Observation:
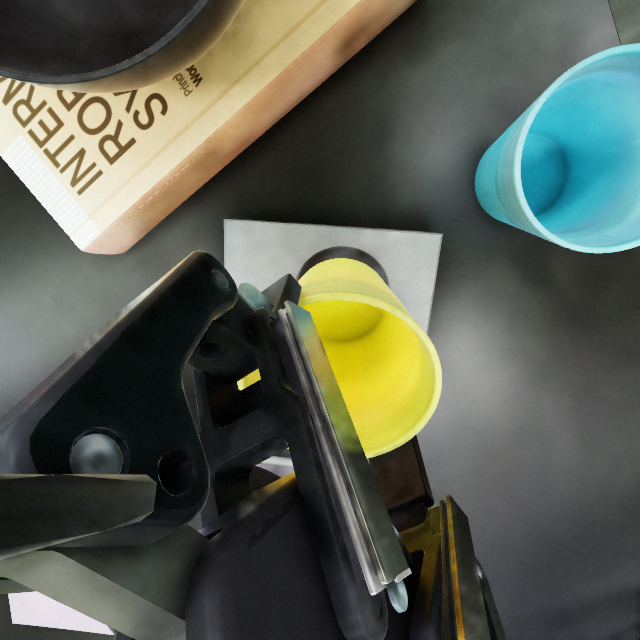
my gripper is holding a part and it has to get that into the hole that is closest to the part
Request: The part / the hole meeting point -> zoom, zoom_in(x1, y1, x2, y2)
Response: zoom_in(210, 210, 450, 450)
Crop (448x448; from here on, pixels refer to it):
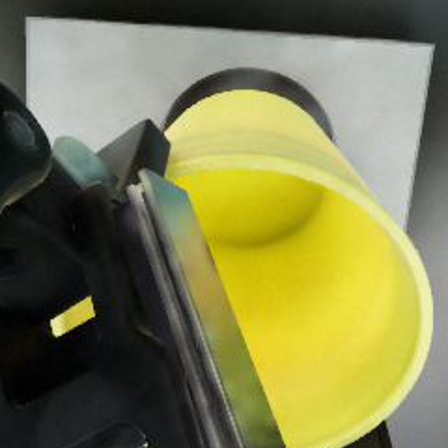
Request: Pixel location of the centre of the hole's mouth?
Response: [245, 158]
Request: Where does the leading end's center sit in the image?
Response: [244, 171]
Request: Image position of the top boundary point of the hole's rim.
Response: [247, 65]
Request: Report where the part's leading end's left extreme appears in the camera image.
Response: [158, 170]
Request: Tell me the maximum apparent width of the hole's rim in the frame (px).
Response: 182
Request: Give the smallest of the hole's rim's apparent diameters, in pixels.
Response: 174
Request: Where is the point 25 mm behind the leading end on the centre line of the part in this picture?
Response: [243, 205]
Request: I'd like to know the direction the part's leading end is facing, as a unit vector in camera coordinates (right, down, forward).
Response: [0.06, -0.43, 0.90]
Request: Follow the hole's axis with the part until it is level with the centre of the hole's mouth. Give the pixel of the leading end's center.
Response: [244, 167]
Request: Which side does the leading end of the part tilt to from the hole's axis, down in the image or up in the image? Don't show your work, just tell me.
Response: Up
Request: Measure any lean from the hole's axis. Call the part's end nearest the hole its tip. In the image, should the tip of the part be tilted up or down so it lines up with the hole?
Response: down
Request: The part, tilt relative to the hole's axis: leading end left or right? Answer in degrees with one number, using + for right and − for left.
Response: -0.8
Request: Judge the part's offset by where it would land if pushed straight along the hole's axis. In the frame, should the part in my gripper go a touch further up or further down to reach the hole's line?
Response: up
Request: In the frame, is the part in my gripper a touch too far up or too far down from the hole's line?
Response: down
